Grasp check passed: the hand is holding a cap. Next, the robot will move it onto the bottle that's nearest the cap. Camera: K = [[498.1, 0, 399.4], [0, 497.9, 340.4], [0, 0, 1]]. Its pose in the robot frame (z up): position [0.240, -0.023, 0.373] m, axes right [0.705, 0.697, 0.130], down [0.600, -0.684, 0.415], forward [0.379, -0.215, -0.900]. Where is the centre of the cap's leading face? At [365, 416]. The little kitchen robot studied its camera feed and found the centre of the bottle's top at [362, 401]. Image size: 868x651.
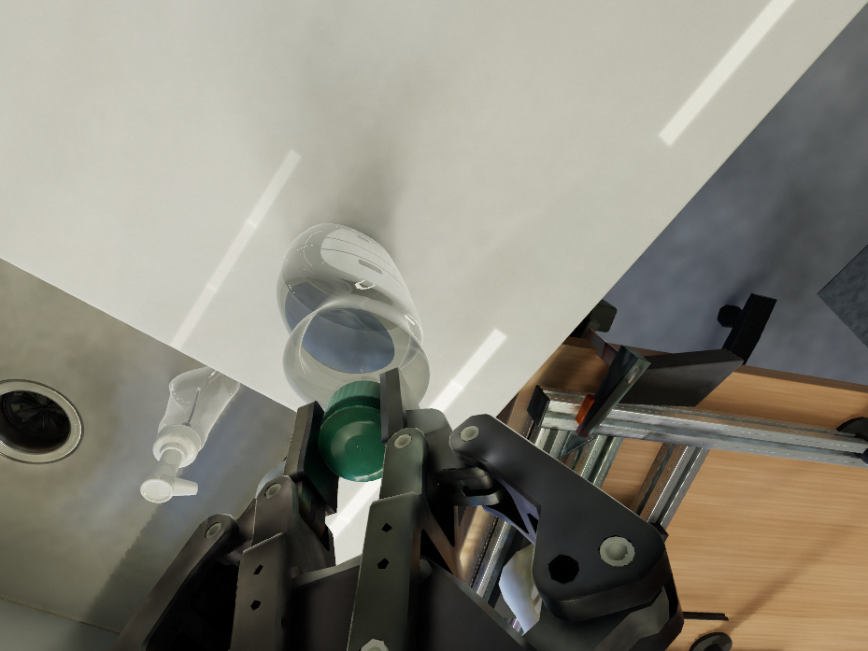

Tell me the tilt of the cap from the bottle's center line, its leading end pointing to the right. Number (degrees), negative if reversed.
8

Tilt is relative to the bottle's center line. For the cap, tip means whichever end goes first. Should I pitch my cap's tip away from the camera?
No.

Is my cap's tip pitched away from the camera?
Yes.

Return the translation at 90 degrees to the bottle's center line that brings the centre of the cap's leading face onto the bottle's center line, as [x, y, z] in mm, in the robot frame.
[1.1, -1.8, 0.0]

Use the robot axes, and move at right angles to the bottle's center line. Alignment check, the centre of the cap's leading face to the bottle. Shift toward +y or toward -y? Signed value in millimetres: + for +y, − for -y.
-1.8

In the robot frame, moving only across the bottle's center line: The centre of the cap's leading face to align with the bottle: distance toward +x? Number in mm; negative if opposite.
1.1

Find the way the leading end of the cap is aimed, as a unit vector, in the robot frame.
[0.18, 0.04, -0.98]

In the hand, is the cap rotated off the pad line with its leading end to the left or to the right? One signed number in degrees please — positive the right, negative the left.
0

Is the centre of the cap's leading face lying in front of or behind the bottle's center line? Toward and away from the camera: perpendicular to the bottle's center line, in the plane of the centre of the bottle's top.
in front

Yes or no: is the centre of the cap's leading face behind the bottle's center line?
no
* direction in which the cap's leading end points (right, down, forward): [0.03, -0.33, 0.94]
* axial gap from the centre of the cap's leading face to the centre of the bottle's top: 14.3 mm
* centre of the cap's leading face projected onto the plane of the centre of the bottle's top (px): [363, 397]
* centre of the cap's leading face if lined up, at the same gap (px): [364, 421]
